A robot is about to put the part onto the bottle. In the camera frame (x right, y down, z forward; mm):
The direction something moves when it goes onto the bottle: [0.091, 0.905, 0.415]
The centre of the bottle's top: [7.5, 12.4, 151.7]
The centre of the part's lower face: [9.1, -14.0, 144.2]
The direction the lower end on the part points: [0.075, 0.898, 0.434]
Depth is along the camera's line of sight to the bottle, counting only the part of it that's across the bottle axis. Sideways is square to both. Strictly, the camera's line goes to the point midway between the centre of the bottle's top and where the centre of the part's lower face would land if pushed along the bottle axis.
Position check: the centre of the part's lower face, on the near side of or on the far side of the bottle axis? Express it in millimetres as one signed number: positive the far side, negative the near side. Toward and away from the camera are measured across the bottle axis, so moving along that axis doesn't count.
4.4
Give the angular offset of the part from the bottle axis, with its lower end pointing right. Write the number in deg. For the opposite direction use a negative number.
-1
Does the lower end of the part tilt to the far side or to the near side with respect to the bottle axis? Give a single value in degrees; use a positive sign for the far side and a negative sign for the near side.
1
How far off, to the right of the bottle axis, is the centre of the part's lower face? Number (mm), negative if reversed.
4.0
